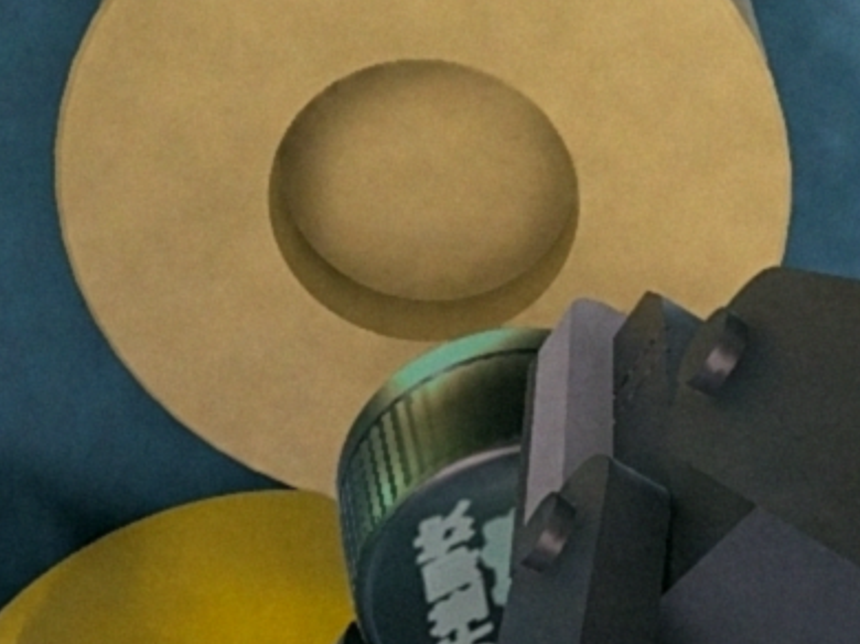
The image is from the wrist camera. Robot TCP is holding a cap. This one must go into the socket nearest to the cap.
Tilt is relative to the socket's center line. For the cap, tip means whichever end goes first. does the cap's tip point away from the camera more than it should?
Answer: no
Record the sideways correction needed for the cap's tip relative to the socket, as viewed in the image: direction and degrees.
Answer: Right, 12°
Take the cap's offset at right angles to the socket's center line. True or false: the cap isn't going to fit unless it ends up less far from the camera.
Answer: True
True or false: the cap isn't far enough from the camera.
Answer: False
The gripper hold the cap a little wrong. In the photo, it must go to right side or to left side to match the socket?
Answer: Left side
